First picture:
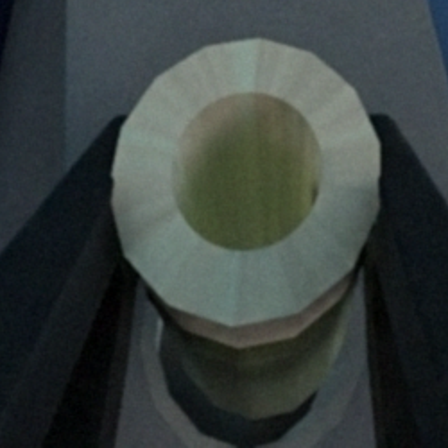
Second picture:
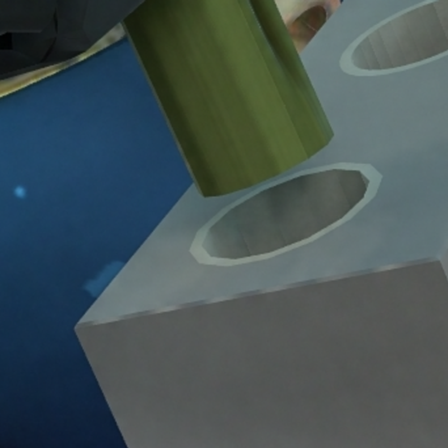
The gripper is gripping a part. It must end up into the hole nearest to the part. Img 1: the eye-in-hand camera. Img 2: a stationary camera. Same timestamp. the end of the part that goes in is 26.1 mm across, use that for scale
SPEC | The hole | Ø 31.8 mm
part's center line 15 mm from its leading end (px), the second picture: [231, 87]
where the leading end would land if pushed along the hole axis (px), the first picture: [256, 321]
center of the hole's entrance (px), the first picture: [255, 323]
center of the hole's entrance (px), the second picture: [285, 213]
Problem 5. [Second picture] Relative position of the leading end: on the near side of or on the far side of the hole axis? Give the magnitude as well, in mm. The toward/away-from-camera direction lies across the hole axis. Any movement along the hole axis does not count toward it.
0.2 mm to the far side
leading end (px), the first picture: [260, 313]
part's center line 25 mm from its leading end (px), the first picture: [256, 270]
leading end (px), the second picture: [266, 163]
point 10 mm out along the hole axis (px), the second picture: [264, 164]
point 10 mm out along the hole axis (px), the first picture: [260, 315]
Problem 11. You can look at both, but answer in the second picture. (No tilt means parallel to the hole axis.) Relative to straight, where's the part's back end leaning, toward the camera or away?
It's leaning away from the camera.
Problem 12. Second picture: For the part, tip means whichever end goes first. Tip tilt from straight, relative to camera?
7.6° toward the camera.
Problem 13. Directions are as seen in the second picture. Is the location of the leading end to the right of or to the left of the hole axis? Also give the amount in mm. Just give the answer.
0.3 mm right
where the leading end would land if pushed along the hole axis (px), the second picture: [286, 212]
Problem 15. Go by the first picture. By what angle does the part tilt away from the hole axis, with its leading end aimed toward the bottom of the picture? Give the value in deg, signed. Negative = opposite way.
4.7
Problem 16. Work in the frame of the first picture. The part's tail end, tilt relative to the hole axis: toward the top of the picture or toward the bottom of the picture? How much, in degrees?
4.7° up
